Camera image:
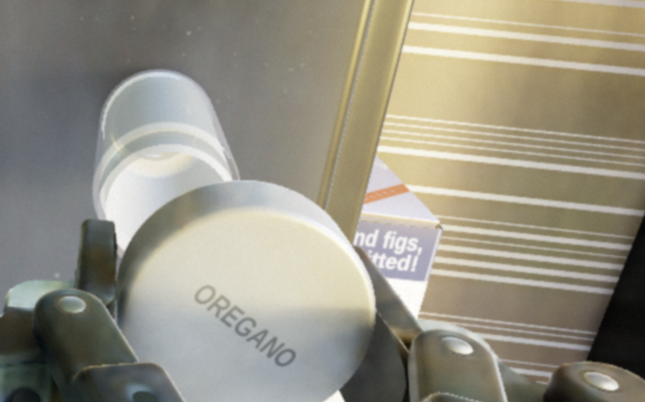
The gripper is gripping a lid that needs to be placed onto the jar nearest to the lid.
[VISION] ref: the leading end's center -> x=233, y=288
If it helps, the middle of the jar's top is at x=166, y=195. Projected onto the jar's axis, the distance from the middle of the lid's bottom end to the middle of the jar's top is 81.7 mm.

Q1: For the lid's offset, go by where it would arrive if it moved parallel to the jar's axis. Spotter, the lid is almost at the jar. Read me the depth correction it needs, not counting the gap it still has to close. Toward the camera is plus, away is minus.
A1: -11.2 mm

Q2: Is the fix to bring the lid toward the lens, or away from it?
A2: Away from the lens, 11.2 mm.

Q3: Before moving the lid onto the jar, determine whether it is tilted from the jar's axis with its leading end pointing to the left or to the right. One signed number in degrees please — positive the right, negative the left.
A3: -1

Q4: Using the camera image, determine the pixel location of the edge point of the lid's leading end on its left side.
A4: x=118, y=309

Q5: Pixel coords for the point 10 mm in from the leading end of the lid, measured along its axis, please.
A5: x=242, y=315

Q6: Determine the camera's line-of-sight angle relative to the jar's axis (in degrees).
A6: 22°

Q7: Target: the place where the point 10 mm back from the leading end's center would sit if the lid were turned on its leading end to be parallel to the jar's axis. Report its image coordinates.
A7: x=240, y=315

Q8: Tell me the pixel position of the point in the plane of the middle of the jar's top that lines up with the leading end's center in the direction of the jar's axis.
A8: x=196, y=152
